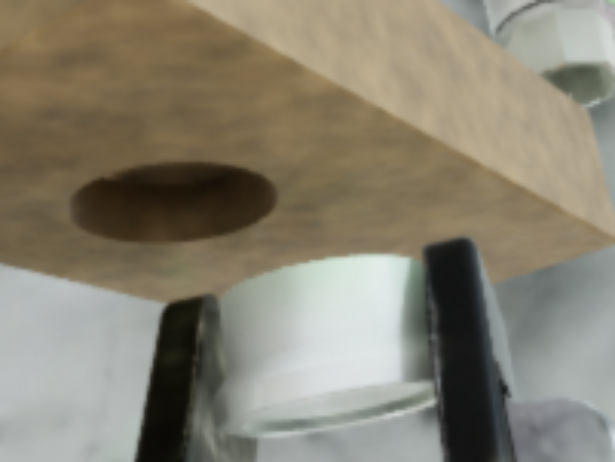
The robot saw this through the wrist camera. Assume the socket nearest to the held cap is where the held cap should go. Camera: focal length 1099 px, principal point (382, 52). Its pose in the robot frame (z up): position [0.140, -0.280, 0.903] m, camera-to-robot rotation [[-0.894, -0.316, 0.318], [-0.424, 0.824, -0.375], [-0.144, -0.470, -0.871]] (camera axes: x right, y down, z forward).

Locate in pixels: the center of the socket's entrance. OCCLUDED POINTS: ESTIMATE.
(174, 205)
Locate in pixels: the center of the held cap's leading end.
(323, 286)
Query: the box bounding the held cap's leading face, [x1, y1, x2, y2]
[219, 254, 424, 314]
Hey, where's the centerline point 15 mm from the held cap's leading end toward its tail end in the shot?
(340, 396)
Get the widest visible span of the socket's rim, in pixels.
212 px
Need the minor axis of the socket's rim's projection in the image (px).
80 px
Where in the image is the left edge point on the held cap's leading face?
(219, 302)
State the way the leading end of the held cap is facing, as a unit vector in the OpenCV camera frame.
[-0.17, -0.89, 0.42]
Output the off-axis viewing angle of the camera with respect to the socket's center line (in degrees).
68°
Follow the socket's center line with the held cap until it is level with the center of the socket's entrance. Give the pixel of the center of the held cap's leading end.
(311, 178)
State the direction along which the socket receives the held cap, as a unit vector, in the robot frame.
[0.54, -0.84, 0.00]
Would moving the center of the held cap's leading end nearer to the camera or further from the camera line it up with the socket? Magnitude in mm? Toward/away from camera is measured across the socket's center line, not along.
further, 6 mm
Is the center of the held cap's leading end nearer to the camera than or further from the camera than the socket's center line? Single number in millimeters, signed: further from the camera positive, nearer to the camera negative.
-6
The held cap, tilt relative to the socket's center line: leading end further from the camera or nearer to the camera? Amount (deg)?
nearer, 4°
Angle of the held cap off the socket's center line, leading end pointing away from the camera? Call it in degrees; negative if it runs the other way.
-4
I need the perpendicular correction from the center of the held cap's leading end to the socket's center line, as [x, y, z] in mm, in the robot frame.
[17.6, 11.4, -1.1]
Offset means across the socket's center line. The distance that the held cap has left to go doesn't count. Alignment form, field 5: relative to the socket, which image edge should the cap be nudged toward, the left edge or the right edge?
Left edge
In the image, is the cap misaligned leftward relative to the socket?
No
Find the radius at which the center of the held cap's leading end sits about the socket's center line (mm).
21 mm
